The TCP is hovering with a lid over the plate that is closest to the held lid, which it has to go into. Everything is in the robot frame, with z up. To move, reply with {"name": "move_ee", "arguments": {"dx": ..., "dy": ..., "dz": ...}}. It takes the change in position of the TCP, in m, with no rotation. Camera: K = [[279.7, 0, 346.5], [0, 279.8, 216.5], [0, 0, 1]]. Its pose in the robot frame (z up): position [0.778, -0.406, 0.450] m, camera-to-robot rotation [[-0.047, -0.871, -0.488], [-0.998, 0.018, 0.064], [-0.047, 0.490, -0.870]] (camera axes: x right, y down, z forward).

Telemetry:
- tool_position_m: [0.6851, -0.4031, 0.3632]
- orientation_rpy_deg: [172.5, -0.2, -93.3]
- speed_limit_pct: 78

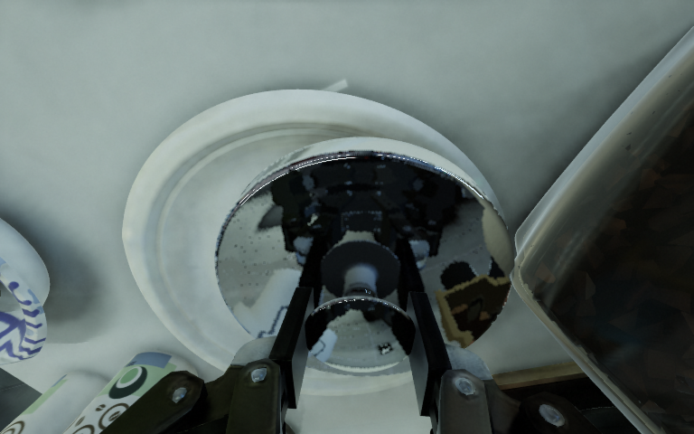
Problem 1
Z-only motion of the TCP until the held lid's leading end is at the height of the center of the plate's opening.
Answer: {"name": "move_ee", "arguments": {"dx": 0.0000, "dy": 0.0000, "dz": -0.0185}}
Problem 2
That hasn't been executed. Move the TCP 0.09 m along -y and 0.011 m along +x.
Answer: {"name": "move_ee", "arguments": {"dx": 0.0110, "dy": -0.0900, "dz": 0.0000}}
